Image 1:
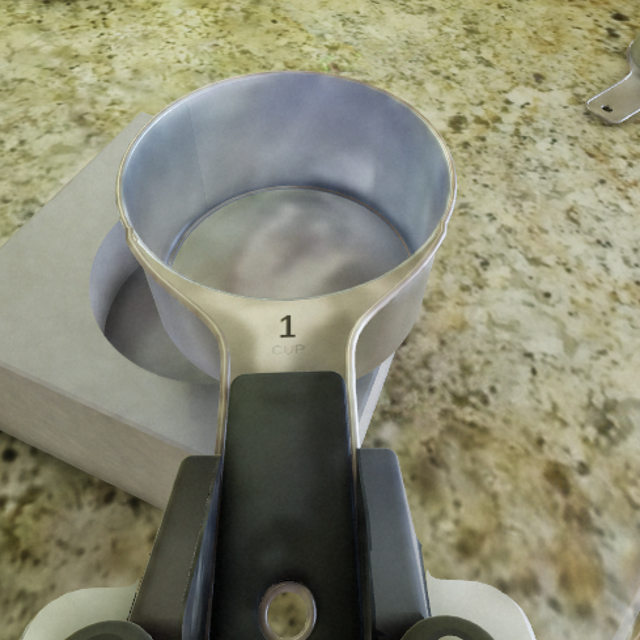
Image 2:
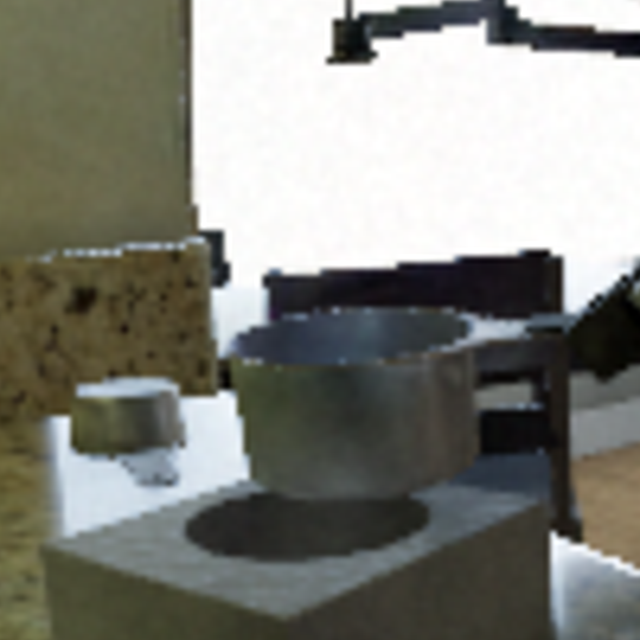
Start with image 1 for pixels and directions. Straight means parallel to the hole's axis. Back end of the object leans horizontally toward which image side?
Left
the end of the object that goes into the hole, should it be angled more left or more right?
left
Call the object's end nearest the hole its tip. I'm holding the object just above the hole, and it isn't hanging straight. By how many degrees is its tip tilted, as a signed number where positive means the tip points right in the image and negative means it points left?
3°
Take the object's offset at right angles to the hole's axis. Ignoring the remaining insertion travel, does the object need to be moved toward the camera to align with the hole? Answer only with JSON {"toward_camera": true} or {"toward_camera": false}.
{"toward_camera": false}
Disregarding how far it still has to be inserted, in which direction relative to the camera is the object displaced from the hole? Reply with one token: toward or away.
toward
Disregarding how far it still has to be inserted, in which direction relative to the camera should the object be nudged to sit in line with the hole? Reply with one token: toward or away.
away
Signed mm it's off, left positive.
-22.0 mm
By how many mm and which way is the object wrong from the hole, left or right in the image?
22.0 mm right
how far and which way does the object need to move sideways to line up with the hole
22.0 mm left
